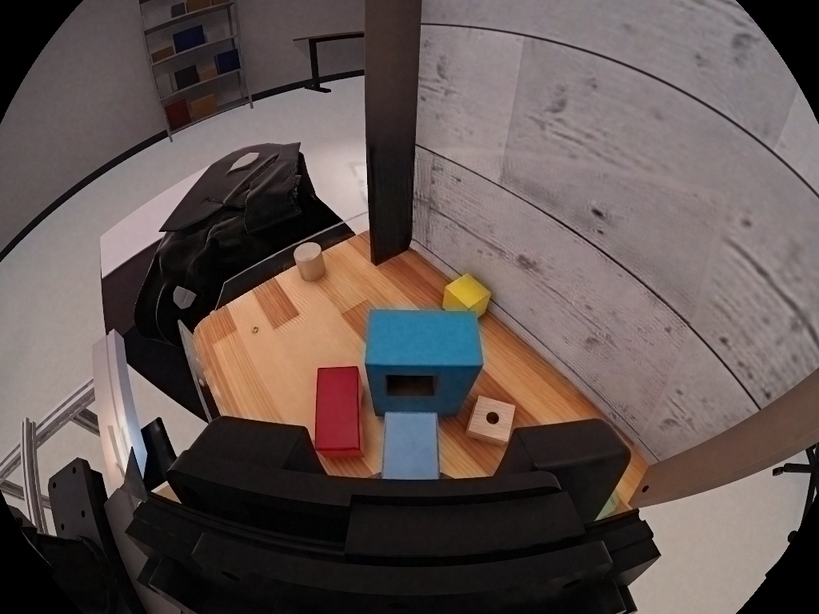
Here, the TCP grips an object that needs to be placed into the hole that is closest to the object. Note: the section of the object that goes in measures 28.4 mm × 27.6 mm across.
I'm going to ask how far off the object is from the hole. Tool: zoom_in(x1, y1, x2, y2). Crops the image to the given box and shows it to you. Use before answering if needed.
zoom_in(310, 320, 490, 500)
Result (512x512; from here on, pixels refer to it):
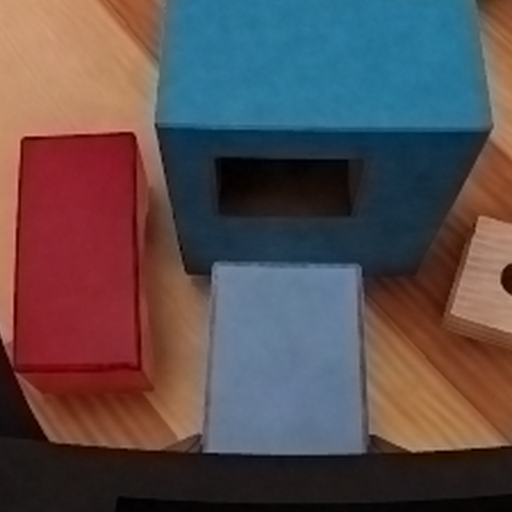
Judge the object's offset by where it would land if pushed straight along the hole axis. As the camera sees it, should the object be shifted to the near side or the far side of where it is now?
the near side
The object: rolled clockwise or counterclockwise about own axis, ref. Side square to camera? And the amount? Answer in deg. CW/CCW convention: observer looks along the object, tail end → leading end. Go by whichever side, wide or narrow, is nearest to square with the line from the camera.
Clockwise, 1 degree
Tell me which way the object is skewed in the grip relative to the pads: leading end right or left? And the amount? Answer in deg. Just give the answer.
0 degrees
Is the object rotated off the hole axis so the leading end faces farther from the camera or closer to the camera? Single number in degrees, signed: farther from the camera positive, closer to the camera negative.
13
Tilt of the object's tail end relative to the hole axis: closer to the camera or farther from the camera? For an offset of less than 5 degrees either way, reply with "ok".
Closer
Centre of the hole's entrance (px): (287, 189)
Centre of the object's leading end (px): (285, 295)
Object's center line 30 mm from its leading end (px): (284, 435)
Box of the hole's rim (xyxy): [214, 157, 365, 216]
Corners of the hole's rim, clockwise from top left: (214, 157), (365, 159), (350, 216), (219, 214)
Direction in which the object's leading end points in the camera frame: [0.01, -0.63, 0.77]
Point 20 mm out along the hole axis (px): (287, 284)
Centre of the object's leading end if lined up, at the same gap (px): (287, 285)
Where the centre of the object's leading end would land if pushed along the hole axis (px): (286, 202)
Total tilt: 13 degrees
